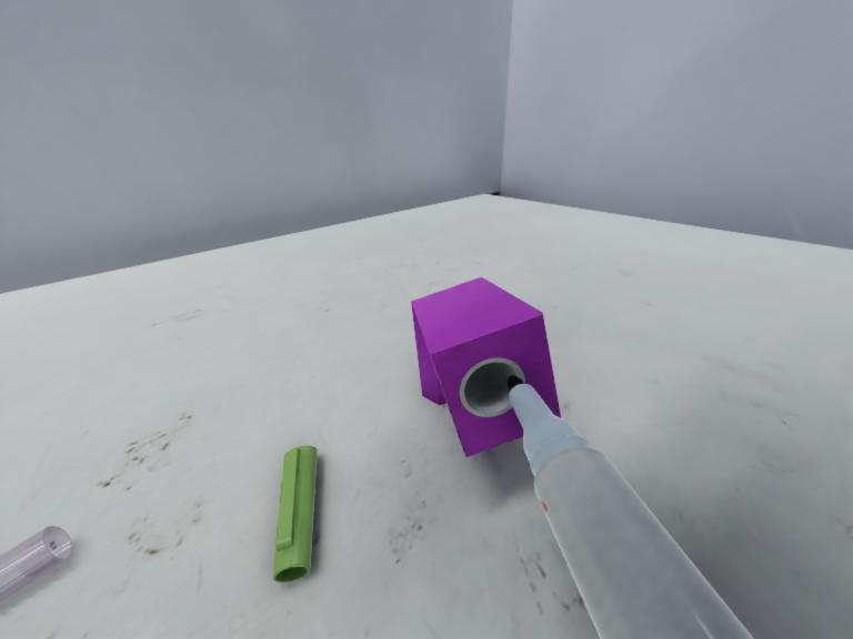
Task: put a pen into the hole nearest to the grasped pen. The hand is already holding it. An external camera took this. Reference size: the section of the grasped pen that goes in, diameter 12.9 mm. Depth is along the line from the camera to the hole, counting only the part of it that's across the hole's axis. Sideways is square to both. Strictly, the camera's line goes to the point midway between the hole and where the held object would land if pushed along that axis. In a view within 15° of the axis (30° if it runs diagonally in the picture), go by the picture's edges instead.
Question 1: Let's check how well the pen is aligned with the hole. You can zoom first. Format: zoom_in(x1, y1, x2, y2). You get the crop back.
zoom_in(430, 310, 710, 590)
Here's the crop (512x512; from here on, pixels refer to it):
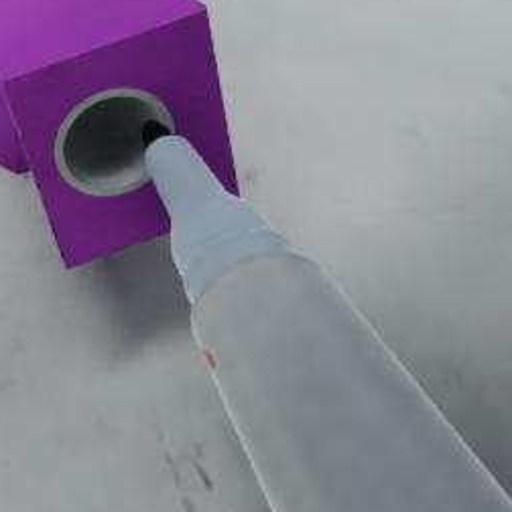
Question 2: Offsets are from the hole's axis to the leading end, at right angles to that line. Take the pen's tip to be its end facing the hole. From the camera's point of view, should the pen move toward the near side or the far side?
Toward the far side.
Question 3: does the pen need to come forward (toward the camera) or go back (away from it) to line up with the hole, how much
back, 0.9 mm
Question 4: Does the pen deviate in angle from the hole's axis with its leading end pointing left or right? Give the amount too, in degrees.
5° right
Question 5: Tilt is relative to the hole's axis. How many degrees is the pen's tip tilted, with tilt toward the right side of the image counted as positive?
5°
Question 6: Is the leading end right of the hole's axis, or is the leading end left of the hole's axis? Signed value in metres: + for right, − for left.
0.0057
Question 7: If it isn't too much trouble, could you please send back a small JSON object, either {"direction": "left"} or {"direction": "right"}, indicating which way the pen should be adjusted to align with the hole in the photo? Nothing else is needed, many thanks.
{"direction": "left"}
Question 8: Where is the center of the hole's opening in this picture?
(115, 144)
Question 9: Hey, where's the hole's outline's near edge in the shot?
(87, 107)
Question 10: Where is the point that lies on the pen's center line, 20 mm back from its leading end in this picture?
(208, 220)
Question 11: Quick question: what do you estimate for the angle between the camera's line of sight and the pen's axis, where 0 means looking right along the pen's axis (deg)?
36
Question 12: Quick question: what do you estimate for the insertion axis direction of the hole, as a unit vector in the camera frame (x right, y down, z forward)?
[-0.15, -0.32, 0.93]
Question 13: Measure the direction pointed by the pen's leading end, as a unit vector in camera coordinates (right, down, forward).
[-0.05, -0.34, 0.94]
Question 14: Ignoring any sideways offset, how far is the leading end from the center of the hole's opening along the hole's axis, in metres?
0.0019 m
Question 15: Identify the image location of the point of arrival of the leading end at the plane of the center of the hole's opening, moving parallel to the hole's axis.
(144, 118)
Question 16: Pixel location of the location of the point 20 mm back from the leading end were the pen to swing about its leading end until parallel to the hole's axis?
(225, 217)
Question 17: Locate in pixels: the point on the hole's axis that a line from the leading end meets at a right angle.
(119, 151)
